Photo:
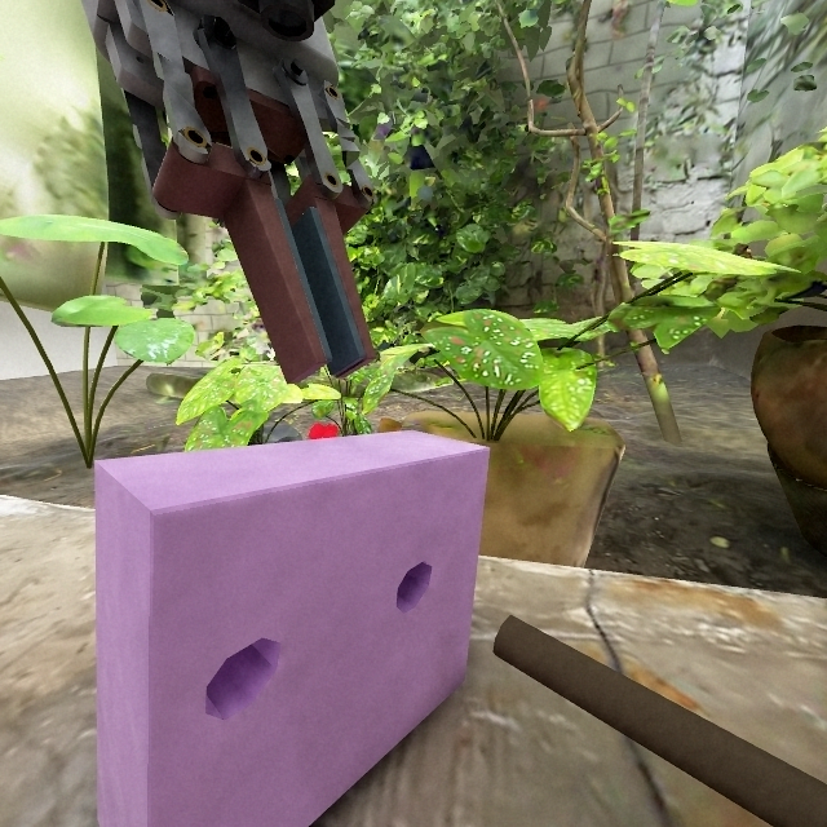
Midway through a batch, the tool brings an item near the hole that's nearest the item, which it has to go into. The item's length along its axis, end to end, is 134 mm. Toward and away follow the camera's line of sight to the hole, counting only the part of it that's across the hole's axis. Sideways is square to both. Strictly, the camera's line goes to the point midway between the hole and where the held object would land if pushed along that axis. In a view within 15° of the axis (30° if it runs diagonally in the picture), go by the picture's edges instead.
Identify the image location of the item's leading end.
x=503, y=634
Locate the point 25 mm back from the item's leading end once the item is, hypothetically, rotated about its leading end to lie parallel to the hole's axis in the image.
x=598, y=686
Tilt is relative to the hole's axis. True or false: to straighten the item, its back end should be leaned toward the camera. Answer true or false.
true
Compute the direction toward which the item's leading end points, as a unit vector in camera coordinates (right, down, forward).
[-0.77, -0.19, 0.61]
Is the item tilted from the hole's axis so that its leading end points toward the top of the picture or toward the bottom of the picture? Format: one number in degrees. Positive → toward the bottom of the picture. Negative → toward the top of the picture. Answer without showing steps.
-1
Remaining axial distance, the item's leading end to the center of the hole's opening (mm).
32 mm
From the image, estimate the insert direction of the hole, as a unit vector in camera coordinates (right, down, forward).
[-0.75, -0.14, 0.65]
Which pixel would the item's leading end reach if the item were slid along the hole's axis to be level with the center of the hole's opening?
x=415, y=585
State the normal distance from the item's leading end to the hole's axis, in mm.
0
